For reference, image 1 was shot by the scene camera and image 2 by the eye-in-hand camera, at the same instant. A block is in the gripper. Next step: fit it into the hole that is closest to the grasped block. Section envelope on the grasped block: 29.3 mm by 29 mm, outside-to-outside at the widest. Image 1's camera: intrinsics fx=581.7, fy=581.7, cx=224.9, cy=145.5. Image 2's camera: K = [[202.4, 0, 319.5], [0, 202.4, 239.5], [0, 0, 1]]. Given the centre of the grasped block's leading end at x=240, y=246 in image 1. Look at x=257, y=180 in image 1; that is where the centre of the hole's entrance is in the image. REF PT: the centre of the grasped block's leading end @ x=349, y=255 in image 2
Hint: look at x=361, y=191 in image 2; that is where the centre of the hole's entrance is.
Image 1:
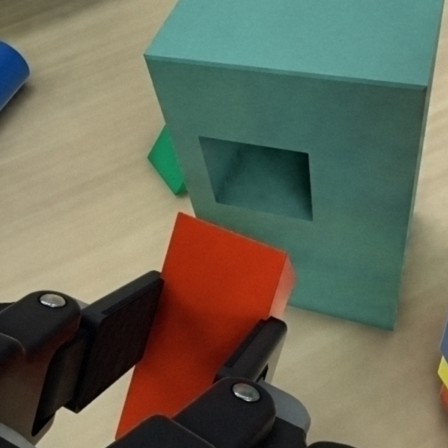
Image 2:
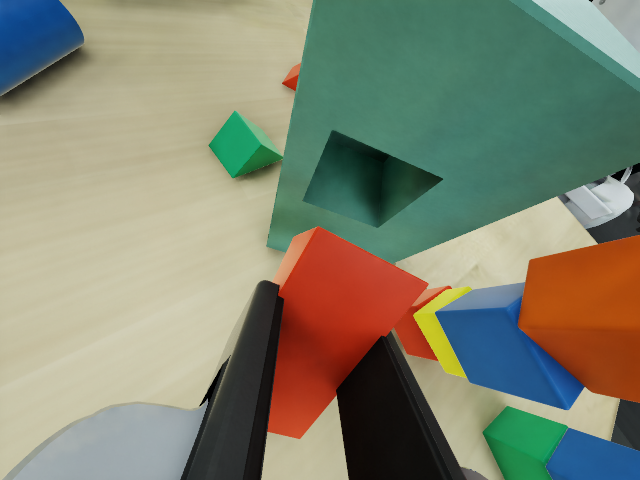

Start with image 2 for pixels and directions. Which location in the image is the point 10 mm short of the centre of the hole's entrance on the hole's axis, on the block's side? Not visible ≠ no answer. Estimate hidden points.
x=357, y=219
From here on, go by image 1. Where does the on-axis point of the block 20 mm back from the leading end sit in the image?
x=210, y=318
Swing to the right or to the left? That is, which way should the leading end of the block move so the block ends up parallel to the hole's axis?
left
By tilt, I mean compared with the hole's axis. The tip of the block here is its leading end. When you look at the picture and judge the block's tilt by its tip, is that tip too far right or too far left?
The tip is too far right.
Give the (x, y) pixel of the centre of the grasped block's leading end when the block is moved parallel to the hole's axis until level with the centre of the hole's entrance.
x=262, y=189
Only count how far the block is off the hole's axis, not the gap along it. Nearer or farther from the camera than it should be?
farther
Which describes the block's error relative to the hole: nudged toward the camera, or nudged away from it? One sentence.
It's nudged away from the camera.
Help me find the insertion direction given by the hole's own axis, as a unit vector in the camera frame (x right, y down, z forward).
[0.33, -0.73, 0.60]
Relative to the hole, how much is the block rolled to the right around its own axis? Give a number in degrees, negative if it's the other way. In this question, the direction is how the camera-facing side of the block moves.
5.0
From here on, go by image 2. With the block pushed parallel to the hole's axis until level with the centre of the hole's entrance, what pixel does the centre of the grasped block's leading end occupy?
x=357, y=199
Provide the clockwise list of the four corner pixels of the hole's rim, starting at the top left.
x=332, y=129, x=444, y=178, x=377, y=228, x=302, y=201
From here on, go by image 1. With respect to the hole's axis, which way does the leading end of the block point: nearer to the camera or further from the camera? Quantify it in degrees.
18.7 degrees nearer
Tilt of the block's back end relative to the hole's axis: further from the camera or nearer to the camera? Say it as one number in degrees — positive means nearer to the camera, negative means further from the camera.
-18.7
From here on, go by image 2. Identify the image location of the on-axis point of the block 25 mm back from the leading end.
x=312, y=343
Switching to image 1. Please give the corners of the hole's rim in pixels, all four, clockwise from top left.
x=197, y=135, x=308, y=153, x=313, y=221, x=215, y=202
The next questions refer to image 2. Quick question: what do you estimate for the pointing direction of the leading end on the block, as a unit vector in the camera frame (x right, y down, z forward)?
[0.40, -0.90, 0.17]
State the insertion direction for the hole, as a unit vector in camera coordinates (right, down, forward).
[0.20, -0.88, 0.42]
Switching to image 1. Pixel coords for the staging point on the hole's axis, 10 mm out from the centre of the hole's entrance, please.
x=246, y=208
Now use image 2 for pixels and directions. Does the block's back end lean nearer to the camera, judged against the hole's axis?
no
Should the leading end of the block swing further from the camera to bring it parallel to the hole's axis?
yes
